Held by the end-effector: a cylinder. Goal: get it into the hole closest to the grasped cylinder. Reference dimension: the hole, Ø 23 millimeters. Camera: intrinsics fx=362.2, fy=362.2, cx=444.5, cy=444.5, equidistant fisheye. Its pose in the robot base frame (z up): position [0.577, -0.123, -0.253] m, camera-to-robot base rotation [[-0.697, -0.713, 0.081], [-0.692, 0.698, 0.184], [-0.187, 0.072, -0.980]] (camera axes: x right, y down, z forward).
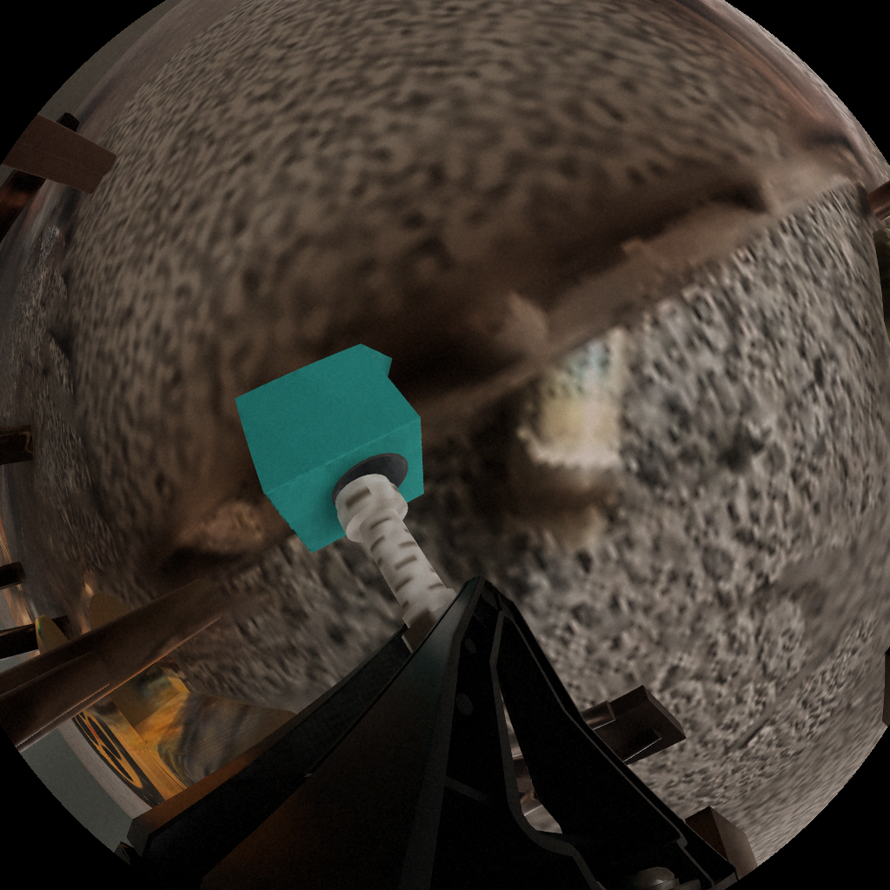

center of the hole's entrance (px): [371, 484]
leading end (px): [362, 494]
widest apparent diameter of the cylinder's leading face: 60 px
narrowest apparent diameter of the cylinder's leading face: 33 px
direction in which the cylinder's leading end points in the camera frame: [-0.53, -0.66, 0.54]
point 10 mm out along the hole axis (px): [386, 509]
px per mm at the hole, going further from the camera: 1.7
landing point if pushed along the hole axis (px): [355, 482]

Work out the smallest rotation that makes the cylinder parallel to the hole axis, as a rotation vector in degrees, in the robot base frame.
[0, -3, 0]

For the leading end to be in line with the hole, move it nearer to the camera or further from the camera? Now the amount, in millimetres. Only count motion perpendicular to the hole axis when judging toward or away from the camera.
5.1 mm further

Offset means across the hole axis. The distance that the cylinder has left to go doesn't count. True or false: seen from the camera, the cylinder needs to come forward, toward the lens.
False

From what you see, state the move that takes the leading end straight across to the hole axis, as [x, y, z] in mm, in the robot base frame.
[-2.7, -0.9, -5.6]

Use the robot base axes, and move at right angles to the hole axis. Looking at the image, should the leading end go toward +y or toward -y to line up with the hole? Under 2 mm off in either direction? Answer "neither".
neither

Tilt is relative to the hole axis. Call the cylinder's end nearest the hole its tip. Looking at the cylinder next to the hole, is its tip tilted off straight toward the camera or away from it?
Its tip is tilted off away from the camera.

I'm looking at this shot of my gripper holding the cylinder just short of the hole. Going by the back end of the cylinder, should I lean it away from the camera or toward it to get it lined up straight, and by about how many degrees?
Away from the camera, 3°

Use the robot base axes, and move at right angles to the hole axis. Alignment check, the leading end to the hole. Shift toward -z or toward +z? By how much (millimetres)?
5.6 mm -z

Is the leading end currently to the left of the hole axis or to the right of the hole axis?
left

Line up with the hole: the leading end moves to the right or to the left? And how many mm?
3.8 mm right

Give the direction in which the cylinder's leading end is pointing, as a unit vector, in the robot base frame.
[0.88, 0.01, -0.48]
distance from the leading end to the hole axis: 6.3 mm
